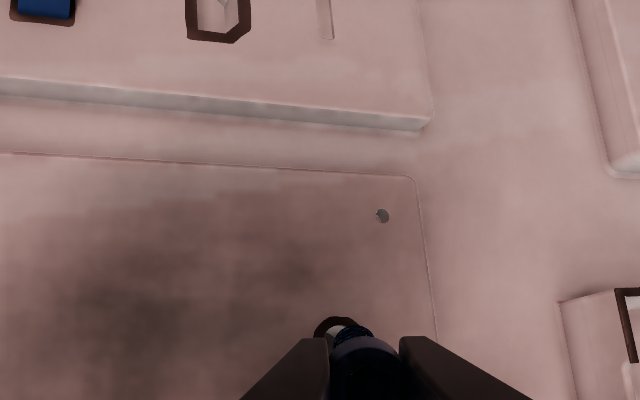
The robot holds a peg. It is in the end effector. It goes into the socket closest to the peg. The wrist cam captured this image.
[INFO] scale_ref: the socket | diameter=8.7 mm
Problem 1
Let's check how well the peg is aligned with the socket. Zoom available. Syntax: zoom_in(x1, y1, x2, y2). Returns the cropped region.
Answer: zoom_in(190, 100, 490, 400)
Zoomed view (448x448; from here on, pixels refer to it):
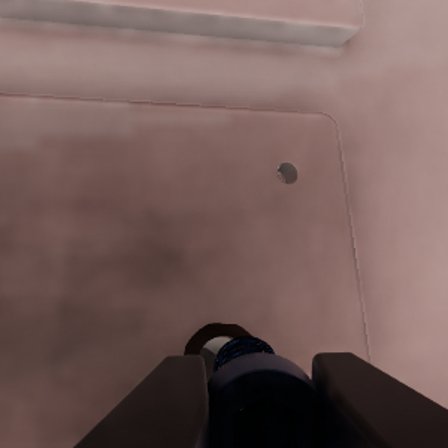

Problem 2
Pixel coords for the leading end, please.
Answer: [245, 367]

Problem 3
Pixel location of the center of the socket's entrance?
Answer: [225, 368]

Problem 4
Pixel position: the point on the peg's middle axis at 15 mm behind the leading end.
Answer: [255, 398]

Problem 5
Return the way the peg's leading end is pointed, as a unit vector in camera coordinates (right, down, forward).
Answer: [-0.02, -0.02, 1.00]

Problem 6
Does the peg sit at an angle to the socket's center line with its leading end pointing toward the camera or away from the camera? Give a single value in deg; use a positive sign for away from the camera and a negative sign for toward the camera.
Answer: 26.6

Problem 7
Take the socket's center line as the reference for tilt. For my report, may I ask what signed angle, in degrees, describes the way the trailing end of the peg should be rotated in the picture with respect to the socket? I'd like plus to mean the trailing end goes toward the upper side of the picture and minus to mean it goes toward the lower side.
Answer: +13.5°

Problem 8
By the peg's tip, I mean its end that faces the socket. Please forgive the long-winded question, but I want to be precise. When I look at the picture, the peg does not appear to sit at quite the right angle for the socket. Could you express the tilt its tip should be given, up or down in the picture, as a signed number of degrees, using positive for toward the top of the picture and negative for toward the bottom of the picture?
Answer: -13.5°

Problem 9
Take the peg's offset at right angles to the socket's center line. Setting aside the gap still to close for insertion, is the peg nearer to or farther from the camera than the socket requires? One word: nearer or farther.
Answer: nearer

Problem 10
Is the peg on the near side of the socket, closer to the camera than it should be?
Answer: Yes

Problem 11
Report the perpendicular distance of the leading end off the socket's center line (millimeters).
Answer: 5
